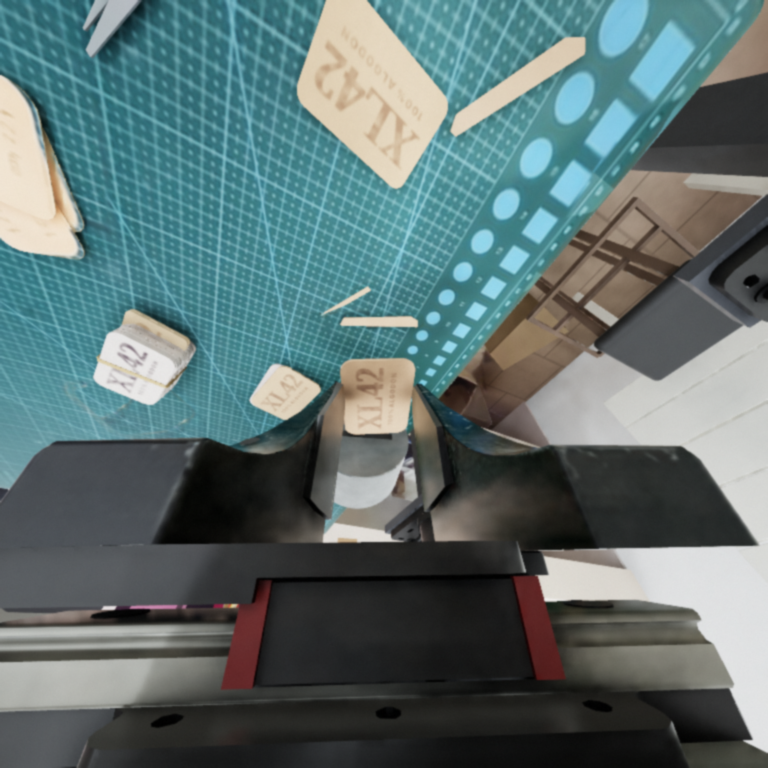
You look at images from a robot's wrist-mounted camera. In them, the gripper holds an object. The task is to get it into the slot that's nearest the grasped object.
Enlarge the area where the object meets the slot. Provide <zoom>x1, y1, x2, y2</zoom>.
<zoom>310, 330, 480, 500</zoom>
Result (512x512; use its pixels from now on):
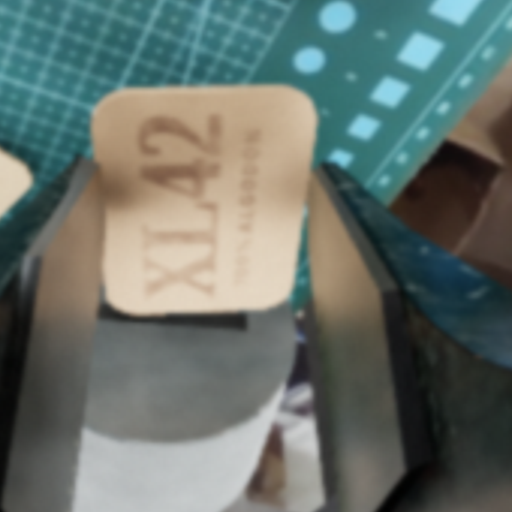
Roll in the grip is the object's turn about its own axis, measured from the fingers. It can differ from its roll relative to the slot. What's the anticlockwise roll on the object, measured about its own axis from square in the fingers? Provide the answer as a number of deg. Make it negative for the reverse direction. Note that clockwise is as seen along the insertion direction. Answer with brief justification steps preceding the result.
Across its leading end, its midline runs from (121, 312) to (275, 305)
Square in the fingers, that would run from (122, 308) to (275, 309)
So it's rolled about 4° anticlockwise
Final answer: 4
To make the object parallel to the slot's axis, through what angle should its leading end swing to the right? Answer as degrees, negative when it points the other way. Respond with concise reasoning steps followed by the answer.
Leading end at (199, 309)
50 mm back along its center line: (205, 130)
If it were straight, that would be at (237, 133)
The difference has a component of 32.1 px to the left
At about 5.59 px/mm, that's 32.1 / 5.59 = 5.7 mm
Its rear end leans asin(5.7 / 50) = 7° that way, so its leading end points to the right
Final answer: -7
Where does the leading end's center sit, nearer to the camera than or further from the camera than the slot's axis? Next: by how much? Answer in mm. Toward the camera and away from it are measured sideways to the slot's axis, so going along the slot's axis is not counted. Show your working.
Leading end at (199, 309), slot at (159, 315)
Gap along the axis ≈ 16.6 mm
Pushed straight in, it lands at (189, 353)
Its miss has a component of 31.9 px nearer to the camera
Scale that way ≈ 3.44 px/mm
Offset = 31.9 / 3.44 = 9.3 mm
Final answer: nearer, 9.3 mm
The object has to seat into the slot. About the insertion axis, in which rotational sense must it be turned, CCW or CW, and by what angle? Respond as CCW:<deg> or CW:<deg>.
CW:3
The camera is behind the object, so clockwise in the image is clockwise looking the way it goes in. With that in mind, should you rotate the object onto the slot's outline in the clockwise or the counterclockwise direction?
Rotate it in the clockwise direction.
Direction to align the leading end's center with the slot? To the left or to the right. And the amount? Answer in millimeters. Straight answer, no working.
left, 8.7 mm
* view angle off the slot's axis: 38°
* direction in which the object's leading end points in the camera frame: [-0.04, 0.76, 0.65]
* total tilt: 7°
